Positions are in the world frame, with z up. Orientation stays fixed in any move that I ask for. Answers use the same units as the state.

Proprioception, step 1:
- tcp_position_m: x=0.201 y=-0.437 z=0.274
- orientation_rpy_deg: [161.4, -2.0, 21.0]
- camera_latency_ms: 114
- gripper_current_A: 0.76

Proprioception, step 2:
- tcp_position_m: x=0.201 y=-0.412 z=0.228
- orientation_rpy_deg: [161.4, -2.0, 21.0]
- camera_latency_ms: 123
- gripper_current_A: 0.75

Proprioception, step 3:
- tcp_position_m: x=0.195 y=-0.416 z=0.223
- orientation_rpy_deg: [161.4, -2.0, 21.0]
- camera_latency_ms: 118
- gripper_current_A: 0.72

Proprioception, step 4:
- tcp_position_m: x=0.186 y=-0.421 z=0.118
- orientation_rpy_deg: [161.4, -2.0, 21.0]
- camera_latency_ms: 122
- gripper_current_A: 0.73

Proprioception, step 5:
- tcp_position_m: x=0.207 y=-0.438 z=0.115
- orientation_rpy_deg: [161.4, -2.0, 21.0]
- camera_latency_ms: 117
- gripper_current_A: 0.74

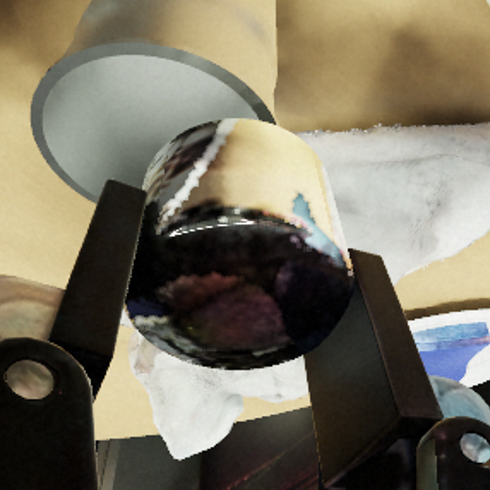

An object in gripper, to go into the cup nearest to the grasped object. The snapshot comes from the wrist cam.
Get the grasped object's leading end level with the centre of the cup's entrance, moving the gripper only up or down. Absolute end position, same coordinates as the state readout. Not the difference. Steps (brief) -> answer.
Now at x=0.207 y=-0.438 z=0.115
Move by x=0.000 y=0.000 z=-0.014
x: 0.207 + 0.000 = 0.207
y: -0.438 + 0.000 = -0.438
z: 0.115 - 0.014 = 0.101
Answer: x=0.207 y=-0.438 z=0.101

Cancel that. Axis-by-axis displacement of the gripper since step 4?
x=0.021 y=-0.017 z=-0.003
